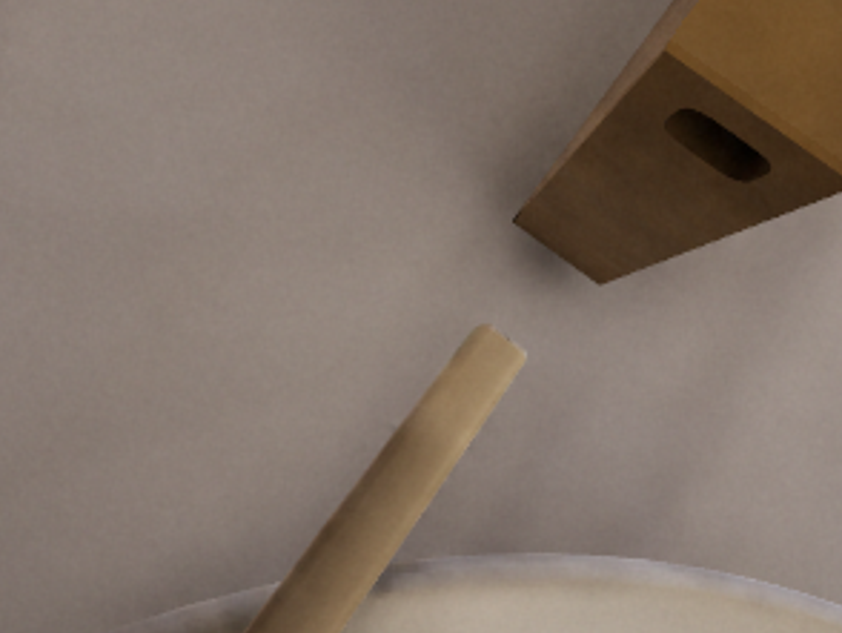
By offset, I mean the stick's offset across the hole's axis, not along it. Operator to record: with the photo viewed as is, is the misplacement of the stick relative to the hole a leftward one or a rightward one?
Leftward
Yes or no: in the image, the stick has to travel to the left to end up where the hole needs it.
No
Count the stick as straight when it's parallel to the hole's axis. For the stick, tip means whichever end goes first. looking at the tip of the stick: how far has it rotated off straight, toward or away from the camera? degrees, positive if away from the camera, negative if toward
+8°
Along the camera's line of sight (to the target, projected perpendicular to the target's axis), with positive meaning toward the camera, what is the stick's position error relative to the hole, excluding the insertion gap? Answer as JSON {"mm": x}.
{"mm": -2}
